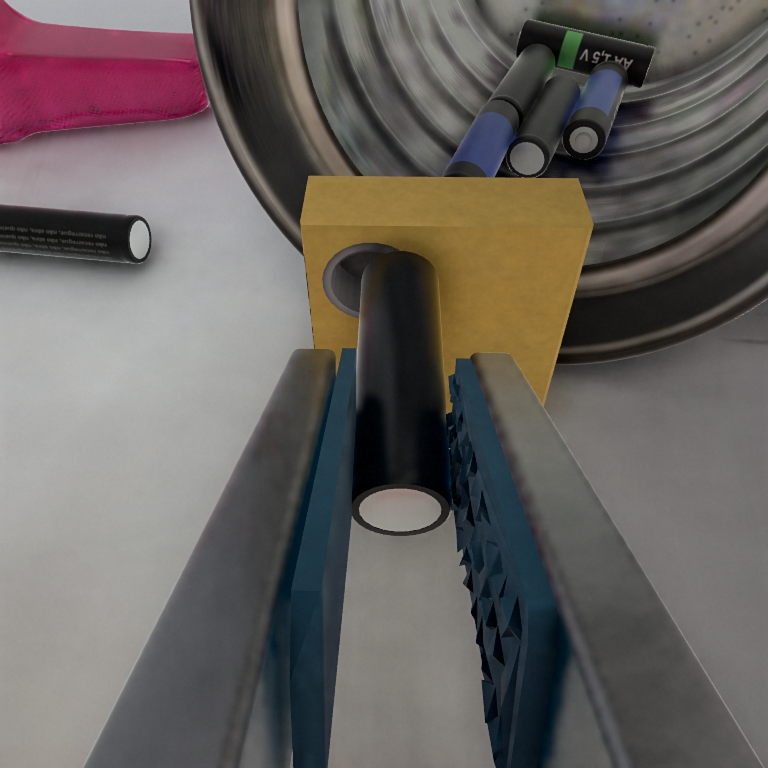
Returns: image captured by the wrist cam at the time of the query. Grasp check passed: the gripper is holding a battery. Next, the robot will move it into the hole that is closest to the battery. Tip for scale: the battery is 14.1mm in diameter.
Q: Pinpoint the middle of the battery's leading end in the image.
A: (399, 275)

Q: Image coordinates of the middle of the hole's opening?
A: (371, 283)

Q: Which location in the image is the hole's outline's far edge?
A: (371, 314)

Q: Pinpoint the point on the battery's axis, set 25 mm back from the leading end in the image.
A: (400, 373)

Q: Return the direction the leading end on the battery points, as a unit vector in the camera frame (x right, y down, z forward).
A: [0.02, -0.74, 0.67]

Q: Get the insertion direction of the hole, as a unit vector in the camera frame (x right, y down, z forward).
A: [0.02, -0.74, 0.67]

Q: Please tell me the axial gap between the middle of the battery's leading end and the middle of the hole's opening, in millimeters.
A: 1.0

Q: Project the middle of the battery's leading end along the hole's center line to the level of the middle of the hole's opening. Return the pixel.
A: (400, 272)

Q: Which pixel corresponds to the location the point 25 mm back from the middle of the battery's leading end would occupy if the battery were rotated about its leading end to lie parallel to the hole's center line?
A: (399, 373)

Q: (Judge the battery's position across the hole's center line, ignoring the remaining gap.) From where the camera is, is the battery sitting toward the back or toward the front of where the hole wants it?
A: front

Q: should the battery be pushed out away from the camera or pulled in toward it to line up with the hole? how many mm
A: pushed out away from the camera, 2.9 mm

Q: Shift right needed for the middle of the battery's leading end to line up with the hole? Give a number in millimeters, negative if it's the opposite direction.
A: -5.3

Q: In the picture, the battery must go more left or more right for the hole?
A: More left
